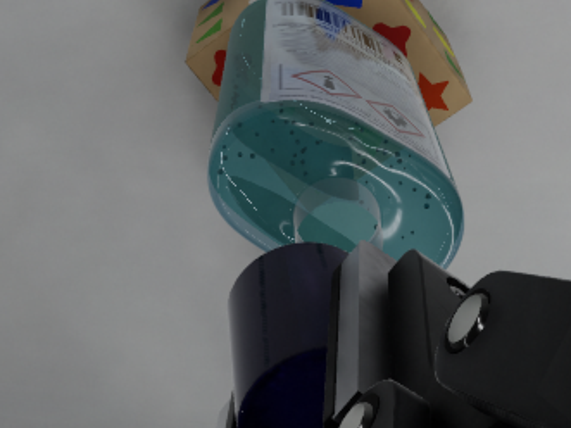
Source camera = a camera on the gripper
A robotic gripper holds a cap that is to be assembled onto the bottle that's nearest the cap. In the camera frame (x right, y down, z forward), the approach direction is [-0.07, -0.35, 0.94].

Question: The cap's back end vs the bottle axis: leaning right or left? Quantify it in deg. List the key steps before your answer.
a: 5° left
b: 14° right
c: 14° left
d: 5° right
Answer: Leading end at (301, 304)
20 mm back along its center line: (319, 391)
If it were straight, that would be at (304, 381)
The difference has a component of 14.1 px right
At about 7.51 px/mm, that's 14.1 / 7.51 = 1.9 mm
Its back end leans asin(1.9 / 20) = 5° that way, so its leading end points left
So: d
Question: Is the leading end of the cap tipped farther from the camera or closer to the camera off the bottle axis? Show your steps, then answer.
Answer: Leading end at (301, 304)
20 mm back along its center line: (319, 391)
If it were straight, that would be at (304, 381)
The difference has a component of 11.8 px farther from the camera
At about 6.39 px/mm, that's 11.8 / 6.39 = 1.8 mm
Its back end leans asin(1.8 / 20) = 5° that way, so its leading end points closer to the camera
So: Closer
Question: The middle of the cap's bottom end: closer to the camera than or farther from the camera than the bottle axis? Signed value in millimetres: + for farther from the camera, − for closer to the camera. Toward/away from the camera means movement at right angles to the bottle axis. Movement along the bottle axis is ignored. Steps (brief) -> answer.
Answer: Leading end at (301, 304), bottle at (335, 218)
Gap along the axis ≈ 32.3 mm
Pushed straight on, it lands at (298, 212)
Its miss has a component of 8.9 px closer to the camera
Scale that way ≈ 5.11 px/mm
Offset = 8.9 / 5.11 = 1.7 mm
So: -1.7
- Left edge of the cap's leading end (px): (227, 315)
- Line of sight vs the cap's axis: 36°
